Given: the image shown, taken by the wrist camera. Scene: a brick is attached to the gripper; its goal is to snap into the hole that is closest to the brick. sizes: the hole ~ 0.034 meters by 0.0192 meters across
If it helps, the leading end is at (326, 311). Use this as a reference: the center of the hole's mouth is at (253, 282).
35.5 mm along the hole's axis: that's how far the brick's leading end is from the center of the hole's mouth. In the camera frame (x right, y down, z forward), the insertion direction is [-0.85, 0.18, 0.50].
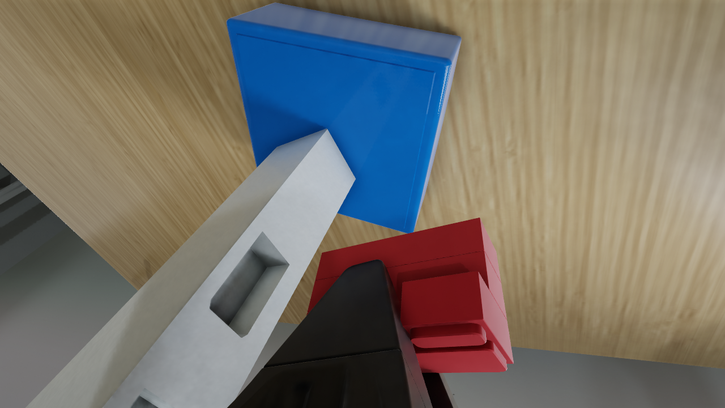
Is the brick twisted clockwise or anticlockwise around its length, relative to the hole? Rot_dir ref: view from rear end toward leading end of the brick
anticlockwise
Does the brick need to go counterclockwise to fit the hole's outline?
No
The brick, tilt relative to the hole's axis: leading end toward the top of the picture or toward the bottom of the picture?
down
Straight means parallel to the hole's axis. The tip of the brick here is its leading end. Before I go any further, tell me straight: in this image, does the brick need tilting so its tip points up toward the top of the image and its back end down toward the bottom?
Yes
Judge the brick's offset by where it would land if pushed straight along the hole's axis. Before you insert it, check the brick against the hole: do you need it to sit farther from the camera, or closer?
Farther
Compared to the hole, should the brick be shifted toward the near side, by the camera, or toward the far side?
Toward the far side, 3 mm.
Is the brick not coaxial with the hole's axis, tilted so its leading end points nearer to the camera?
yes
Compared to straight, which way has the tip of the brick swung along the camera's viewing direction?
Toward the camera
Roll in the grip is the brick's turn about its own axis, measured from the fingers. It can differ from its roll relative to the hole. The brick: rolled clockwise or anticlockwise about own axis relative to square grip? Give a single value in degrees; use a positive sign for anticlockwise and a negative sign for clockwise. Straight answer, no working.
12
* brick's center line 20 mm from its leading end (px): (387, 303)
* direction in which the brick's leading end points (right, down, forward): [-0.86, 0.25, 0.45]
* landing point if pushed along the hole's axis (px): (245, 312)
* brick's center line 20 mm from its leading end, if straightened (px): (386, 309)
